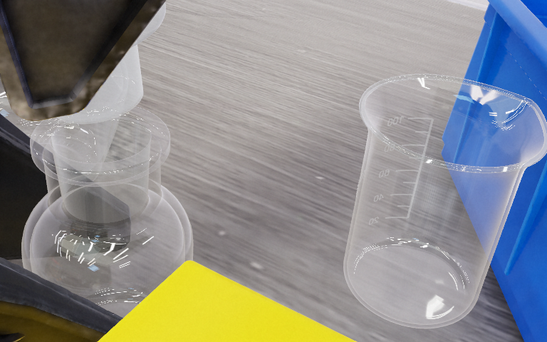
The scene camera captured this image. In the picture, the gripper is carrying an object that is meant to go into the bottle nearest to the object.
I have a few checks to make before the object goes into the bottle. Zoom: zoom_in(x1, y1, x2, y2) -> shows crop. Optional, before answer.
zoom_in(50, 0, 220, 170)
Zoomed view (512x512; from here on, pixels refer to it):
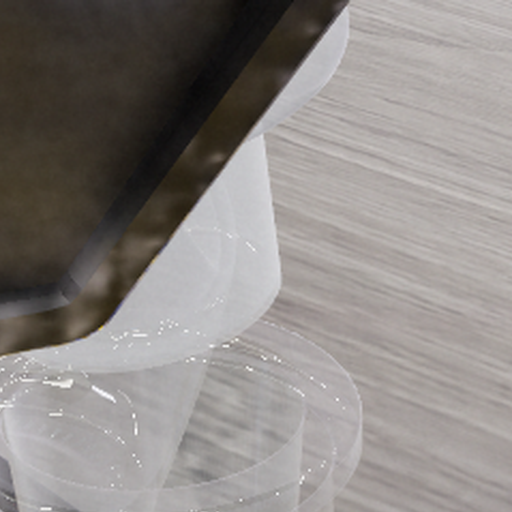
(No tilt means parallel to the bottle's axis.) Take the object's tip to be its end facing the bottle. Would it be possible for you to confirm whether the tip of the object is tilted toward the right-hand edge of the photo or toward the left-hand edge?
It is tilted toward the right-hand edge.
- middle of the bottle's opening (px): x=153, y=403
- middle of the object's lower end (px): x=144, y=297
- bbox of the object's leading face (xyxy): [3, 228, 282, 373]
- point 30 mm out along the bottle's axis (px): x=125, y=47
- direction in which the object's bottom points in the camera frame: [0.07, 0.79, 0.61]
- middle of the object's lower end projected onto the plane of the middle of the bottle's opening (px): x=152, y=404
